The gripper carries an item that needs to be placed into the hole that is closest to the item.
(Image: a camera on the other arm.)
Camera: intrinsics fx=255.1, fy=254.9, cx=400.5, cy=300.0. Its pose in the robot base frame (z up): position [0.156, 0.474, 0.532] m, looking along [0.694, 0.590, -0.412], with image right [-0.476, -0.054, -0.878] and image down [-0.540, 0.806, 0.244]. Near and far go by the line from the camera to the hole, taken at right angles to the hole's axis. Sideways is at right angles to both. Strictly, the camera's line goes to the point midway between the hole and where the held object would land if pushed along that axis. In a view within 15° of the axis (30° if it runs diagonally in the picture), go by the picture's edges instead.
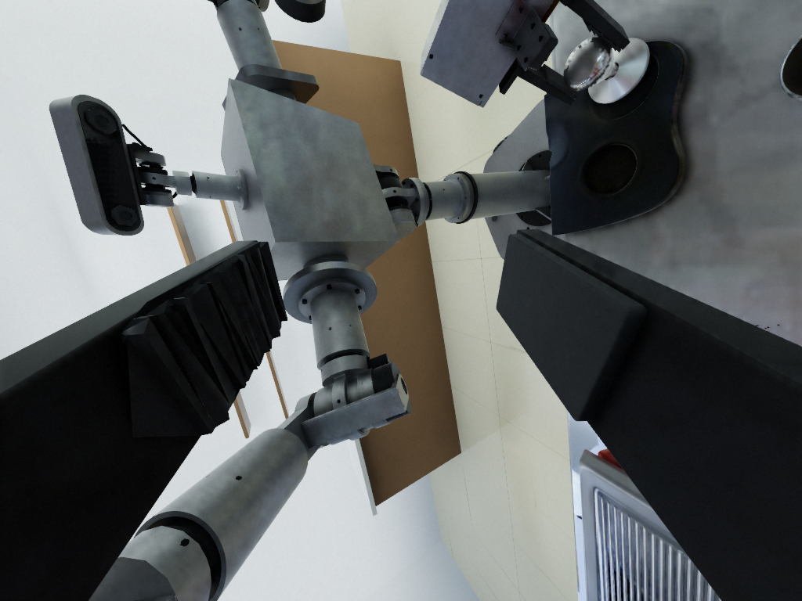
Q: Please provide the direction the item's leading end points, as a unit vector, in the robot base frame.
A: [0.07, -0.01, -1.00]
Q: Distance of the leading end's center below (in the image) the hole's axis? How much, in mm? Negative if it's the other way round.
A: -11.2
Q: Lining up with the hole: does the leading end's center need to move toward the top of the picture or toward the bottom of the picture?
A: Down
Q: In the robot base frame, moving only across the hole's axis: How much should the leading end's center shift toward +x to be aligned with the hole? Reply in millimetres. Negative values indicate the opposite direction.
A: -9.2
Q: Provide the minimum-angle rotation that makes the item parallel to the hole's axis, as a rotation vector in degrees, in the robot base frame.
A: [1, 4, 0]
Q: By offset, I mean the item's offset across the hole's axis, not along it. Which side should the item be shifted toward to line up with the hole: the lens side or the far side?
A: the lens side
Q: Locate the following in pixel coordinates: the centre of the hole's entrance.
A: [621, 87]
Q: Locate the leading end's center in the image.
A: [617, 73]
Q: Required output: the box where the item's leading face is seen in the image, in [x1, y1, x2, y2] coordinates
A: [589, 38, 649, 103]
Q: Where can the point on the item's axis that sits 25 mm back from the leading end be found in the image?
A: [607, 70]
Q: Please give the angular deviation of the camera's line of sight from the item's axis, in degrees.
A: 26
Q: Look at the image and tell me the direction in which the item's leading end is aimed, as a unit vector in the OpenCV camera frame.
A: [0.84, -0.29, 0.46]
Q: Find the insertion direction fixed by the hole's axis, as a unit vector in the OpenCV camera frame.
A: [0.88, -0.24, 0.41]
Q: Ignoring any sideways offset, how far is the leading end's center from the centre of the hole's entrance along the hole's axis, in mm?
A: 4.7 mm
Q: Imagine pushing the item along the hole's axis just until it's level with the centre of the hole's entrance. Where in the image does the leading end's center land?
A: [619, 73]
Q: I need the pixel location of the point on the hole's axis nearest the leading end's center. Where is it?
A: [619, 87]
